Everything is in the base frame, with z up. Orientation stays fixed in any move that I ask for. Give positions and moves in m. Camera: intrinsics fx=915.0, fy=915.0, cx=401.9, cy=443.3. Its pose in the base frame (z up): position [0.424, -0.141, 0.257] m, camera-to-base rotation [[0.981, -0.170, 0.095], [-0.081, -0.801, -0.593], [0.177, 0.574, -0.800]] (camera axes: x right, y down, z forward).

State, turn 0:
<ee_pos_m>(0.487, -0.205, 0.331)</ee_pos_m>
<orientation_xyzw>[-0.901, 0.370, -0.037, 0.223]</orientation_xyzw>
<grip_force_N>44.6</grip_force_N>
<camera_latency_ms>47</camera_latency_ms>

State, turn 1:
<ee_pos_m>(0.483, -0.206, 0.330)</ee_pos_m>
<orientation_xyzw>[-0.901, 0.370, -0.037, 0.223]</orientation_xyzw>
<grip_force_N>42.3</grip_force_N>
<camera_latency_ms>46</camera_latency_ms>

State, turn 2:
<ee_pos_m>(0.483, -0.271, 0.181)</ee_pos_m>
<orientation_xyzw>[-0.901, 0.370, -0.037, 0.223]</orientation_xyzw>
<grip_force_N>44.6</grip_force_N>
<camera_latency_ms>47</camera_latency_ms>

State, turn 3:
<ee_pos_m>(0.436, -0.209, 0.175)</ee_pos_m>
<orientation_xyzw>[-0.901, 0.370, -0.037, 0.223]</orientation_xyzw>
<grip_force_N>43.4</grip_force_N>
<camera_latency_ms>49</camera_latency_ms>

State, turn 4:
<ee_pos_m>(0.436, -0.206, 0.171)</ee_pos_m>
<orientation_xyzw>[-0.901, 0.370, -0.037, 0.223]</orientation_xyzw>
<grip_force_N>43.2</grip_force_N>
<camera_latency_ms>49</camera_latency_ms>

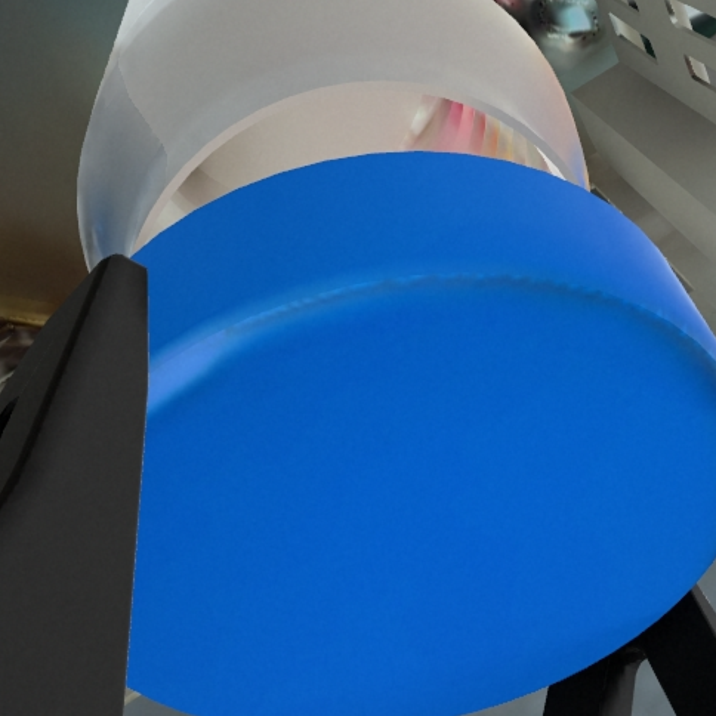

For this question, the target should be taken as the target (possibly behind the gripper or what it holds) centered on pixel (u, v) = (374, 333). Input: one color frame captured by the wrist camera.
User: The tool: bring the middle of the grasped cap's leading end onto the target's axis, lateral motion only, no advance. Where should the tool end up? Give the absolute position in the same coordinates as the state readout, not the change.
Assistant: (0.439, -0.206, 0.171)
